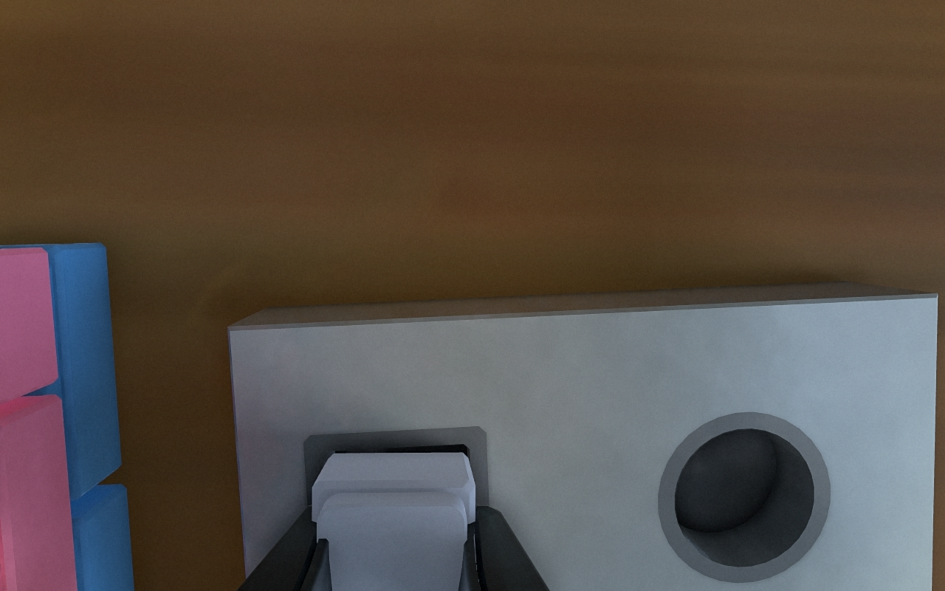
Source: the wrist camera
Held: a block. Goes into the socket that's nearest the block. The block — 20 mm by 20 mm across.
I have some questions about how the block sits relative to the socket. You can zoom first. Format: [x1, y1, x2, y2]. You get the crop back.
[210, 261, 540, 591]
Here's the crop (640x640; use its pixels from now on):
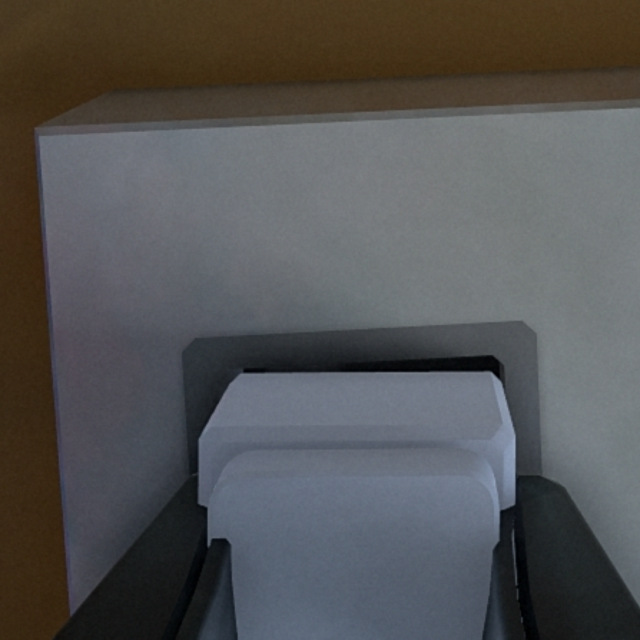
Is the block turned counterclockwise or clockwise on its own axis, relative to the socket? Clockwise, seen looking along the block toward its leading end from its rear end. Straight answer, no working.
Clockwise
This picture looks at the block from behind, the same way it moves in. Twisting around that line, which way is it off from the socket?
Clockwise.
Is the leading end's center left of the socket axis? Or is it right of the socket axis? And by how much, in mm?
0.2 mm left
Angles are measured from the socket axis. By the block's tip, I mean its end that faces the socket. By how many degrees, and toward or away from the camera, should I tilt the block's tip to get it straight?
5 degrees, toward the camera.
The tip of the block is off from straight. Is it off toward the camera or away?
away
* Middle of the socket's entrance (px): (368, 500)
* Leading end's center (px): (365, 506)
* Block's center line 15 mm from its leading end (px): (357, 580)
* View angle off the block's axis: 18 degrees
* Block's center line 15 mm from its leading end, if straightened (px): (353, 600)
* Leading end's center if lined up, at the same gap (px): (367, 509)
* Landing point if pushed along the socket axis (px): (366, 496)
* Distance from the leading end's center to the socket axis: 0.3 mm
